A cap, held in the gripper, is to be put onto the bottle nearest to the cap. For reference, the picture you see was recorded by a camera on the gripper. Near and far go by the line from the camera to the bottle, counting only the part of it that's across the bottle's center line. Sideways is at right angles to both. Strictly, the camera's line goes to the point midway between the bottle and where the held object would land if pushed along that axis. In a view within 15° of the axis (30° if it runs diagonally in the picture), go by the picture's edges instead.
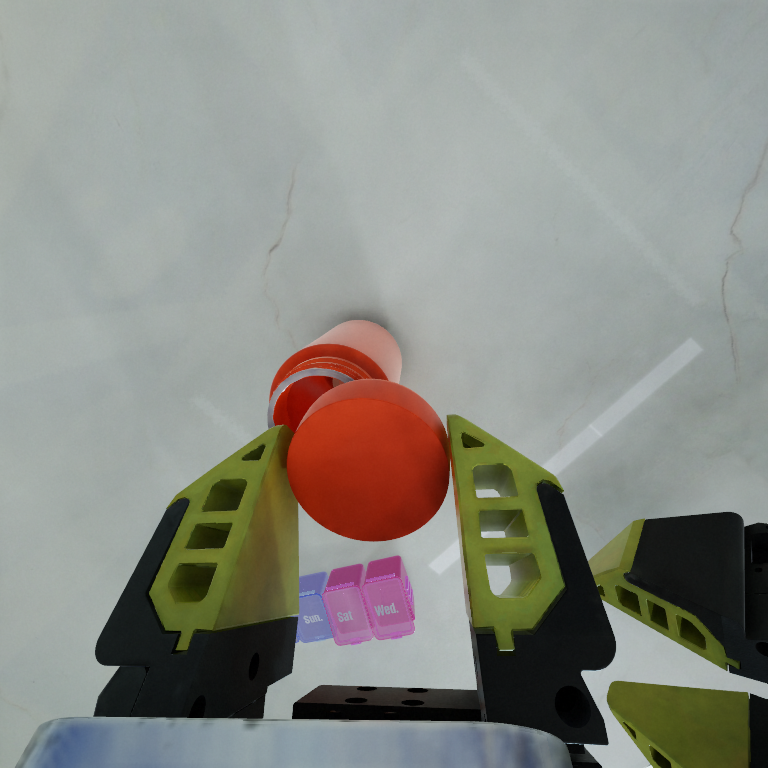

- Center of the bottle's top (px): (321, 423)
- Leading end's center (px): (373, 446)
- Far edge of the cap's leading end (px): (348, 501)
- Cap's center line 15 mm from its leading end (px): (367, 469)
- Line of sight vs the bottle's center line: 25.1°
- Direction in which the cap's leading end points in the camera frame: [0.10, -0.33, 0.94]
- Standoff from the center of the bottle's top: 0.83 cm
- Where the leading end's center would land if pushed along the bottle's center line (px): (376, 437)
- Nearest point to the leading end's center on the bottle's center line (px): (316, 431)

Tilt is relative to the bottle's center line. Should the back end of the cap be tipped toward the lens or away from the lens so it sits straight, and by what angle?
Toward the lens, 3.6°

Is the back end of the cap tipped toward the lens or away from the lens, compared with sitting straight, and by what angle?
Away from the lens, 3.6°
